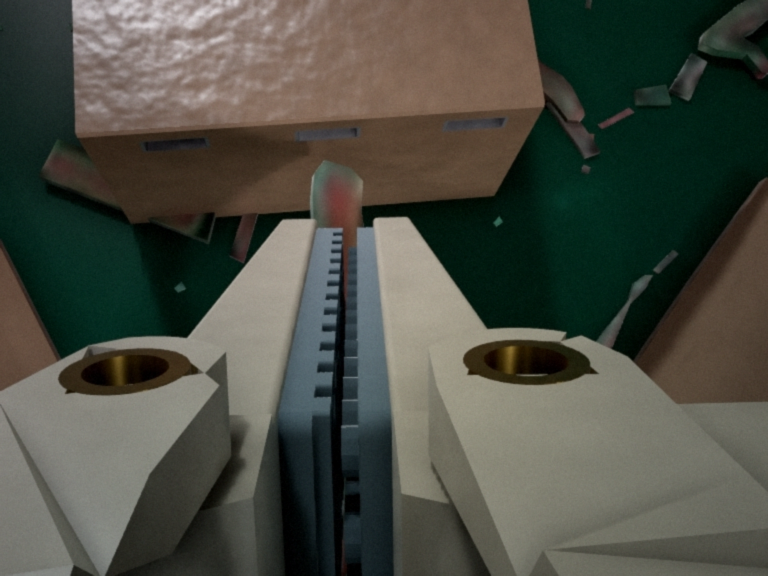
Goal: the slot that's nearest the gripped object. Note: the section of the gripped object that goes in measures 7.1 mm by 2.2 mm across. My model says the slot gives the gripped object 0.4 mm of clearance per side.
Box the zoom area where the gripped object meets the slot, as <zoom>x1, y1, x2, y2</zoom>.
<zoom>280, 80, 450, 250</zoom>
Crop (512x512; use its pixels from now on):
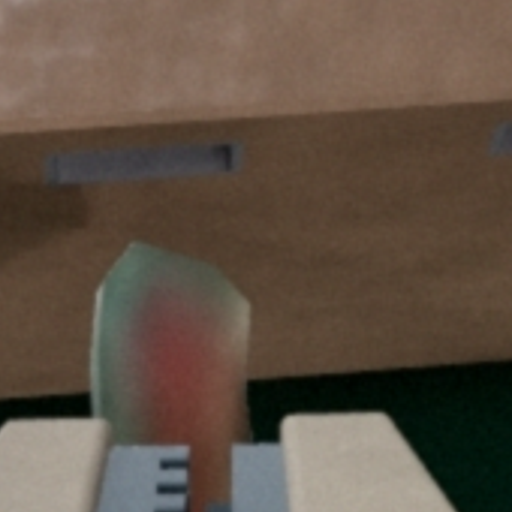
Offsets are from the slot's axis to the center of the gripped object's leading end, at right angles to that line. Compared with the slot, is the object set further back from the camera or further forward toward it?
Further forward
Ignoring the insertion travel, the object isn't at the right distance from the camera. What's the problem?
It's too close to the camera.
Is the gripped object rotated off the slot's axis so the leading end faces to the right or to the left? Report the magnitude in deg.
Right, 1 degree
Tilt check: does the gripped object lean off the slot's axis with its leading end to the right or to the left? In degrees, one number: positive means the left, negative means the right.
-1
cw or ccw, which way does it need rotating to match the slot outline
ccw
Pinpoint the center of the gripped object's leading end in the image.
(159, 249)
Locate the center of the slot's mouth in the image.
(143, 163)
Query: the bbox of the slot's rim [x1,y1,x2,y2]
[54, 143, 233, 183]
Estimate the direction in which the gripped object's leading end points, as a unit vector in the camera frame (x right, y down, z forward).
[-0.09, -0.97, 0.23]
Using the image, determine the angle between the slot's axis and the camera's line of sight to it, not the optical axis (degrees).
66 degrees
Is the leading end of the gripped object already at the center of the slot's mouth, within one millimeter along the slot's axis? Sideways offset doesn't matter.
No
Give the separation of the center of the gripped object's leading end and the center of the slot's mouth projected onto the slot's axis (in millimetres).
5 mm
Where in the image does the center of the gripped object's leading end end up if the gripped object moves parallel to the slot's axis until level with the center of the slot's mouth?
(148, 137)
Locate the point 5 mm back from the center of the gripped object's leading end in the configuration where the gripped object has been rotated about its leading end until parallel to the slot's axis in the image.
(170, 357)
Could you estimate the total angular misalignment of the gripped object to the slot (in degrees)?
1 degree
